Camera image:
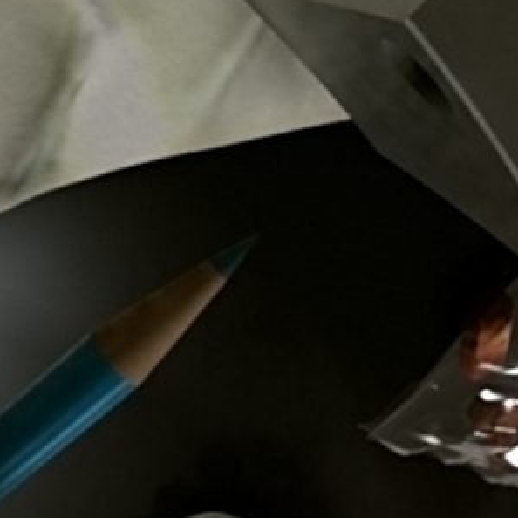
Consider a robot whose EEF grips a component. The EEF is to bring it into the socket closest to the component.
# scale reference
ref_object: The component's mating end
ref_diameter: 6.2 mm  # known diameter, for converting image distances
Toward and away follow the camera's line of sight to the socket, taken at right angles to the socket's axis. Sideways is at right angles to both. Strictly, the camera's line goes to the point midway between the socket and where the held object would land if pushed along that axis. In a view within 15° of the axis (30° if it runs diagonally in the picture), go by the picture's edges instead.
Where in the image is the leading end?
(262, 231)

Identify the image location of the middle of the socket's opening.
(418, 79)

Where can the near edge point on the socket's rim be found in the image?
(426, 71)

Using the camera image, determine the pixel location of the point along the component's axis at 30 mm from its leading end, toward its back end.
(46, 416)

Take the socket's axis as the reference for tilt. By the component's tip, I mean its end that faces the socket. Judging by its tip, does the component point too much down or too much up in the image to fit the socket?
down

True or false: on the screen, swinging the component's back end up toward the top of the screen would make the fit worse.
True

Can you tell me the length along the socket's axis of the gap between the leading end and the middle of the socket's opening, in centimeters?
2.3 cm

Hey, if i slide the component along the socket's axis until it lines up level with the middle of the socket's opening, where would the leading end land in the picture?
(423, 79)

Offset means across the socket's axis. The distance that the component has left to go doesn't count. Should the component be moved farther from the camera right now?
Yes

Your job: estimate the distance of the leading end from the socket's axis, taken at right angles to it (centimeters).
0.2 cm
